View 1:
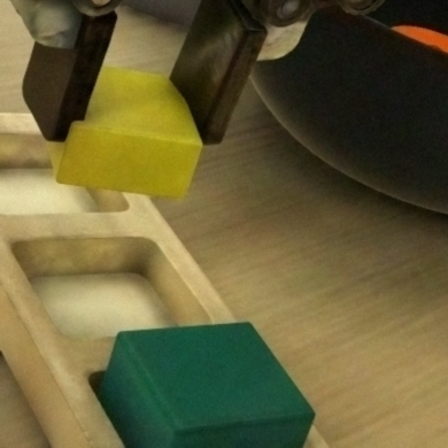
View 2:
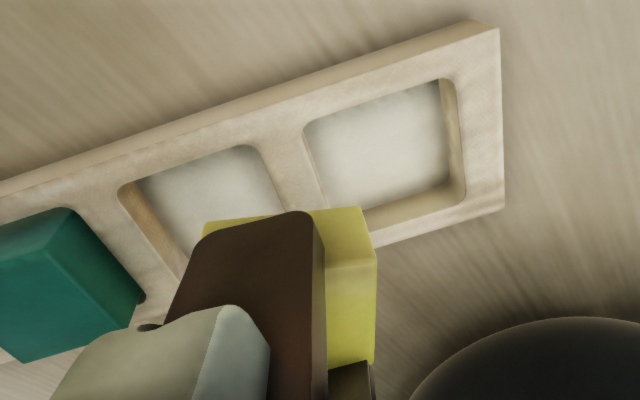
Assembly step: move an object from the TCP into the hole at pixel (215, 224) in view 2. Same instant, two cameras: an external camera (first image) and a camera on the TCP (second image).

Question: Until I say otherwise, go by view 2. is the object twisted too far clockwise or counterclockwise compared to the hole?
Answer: clockwise
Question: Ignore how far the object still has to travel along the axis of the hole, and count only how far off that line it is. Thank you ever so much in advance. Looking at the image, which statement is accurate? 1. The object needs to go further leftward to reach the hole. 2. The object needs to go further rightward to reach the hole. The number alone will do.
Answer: 1
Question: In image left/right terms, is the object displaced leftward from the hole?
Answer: No
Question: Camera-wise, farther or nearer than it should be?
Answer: Nearer
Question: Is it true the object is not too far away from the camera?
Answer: Yes
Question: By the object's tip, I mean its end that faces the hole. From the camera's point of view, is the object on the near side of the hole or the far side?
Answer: The near side.
